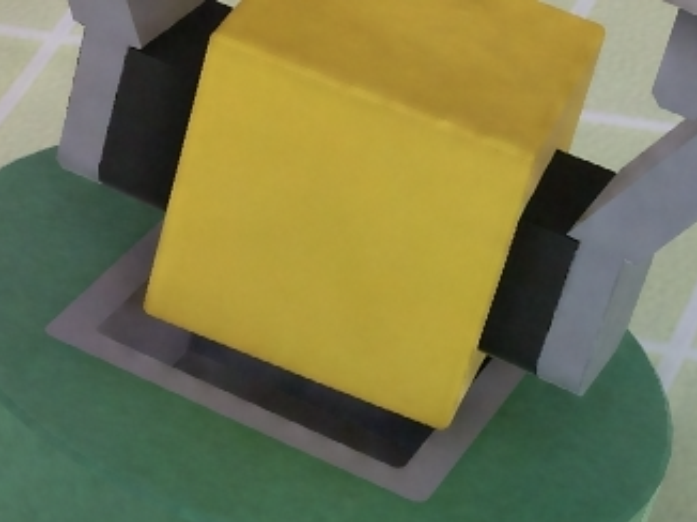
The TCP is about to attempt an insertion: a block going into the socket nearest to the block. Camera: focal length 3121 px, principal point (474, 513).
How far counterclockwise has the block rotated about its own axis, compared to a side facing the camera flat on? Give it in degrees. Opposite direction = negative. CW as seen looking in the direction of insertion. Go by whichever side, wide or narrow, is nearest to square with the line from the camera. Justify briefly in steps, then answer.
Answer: Across its leading end, its midline runs from (192, 243) to (487, 359)
Square to the camera, that would run from (187, 253) to (491, 349)
So it's rolled about 8° clockwise
Answer: -8

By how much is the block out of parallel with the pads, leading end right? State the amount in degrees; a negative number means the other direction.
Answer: -1

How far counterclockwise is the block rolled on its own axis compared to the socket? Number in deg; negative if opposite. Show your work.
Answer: Across its leading end, its midline runs from (192, 243) to (487, 359)
Matched to the socket, that would run from (198, 237) to (482, 366)
So it's rolled about 5° counterclockwise
Answer: 5

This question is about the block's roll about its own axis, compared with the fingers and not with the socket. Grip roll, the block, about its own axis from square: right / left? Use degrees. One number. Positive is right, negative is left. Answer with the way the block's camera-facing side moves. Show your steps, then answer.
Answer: Across its leading end, its midline runs from (192, 243) to (487, 359)
Square in the fingers, that would run from (198, 236) to (482, 366)
So it's rolled about 6° right
Answer: 6

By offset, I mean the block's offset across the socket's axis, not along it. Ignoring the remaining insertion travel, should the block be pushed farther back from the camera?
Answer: No.

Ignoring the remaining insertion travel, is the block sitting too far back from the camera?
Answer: Yes.

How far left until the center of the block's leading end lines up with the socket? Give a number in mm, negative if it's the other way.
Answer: 1.9

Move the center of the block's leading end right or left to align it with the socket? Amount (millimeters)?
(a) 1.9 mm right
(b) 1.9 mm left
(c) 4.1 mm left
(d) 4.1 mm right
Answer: b

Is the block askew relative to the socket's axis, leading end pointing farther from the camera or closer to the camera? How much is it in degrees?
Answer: 0°
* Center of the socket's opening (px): (312, 329)
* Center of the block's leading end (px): (339, 301)
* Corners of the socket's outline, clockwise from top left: (91, 330), (231, 199), (516, 327), (402, 472)
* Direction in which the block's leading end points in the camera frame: [-0.28, 0.79, 0.55]
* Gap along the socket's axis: 0.7 mm
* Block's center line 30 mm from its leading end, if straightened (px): (415, 56)
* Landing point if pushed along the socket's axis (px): (338, 306)
